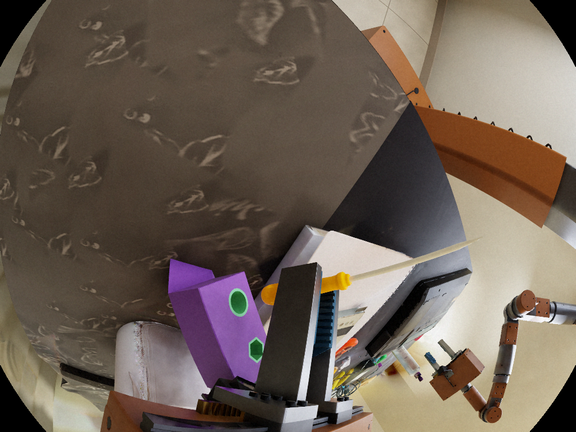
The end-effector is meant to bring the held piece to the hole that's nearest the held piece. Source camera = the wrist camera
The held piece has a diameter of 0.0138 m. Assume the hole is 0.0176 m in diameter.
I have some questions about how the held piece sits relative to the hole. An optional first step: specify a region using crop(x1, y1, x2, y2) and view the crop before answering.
crop(200, 250, 300, 350)
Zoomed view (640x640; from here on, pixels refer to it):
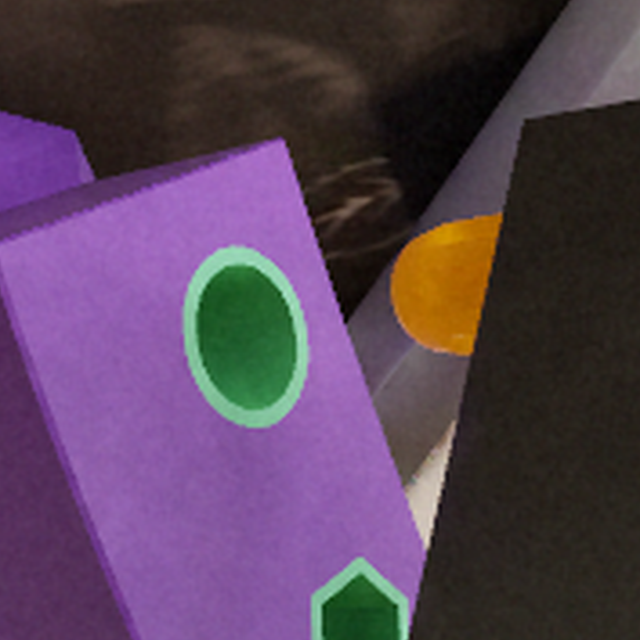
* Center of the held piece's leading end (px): (414, 296)
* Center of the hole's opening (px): (248, 336)
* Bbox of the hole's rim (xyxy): [195, 263, 297, 410]
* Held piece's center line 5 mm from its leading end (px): (452, 290)
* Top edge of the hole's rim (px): (235, 263)
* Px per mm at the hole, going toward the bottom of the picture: 8.4
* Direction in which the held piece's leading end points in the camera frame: [-0.83, 0.32, 0.46]
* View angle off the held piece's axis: 51°
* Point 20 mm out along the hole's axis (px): (385, 316)
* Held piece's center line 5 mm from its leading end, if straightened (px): (454, 289)
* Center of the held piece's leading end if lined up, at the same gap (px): (438, 308)
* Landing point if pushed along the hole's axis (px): (222, 325)
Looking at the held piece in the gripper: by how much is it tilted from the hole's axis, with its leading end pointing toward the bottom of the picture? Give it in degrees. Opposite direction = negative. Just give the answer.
-1
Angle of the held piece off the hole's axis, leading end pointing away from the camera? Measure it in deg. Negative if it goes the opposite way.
4
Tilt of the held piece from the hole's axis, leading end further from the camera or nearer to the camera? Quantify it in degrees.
Further, 4°
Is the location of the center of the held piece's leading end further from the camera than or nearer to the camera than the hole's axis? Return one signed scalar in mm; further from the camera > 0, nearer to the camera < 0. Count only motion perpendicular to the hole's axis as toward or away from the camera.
-4.1
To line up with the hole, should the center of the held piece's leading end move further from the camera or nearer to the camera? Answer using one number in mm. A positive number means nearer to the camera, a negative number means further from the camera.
-4.1
